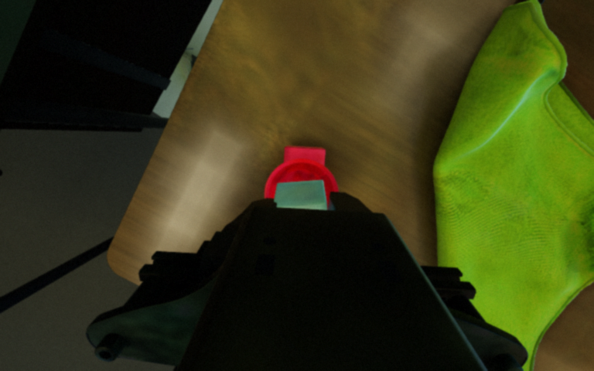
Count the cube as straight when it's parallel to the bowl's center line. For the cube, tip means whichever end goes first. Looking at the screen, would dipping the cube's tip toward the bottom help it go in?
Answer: Yes
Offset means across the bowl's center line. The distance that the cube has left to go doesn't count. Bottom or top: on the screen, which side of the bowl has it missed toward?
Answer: top
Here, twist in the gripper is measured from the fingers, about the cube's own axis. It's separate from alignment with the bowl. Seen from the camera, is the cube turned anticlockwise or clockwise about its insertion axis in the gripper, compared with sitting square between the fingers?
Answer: Anticlockwise
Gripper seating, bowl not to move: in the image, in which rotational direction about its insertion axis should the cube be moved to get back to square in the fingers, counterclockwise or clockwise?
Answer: Clockwise
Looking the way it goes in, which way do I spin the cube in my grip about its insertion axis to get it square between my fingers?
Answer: Clockwise
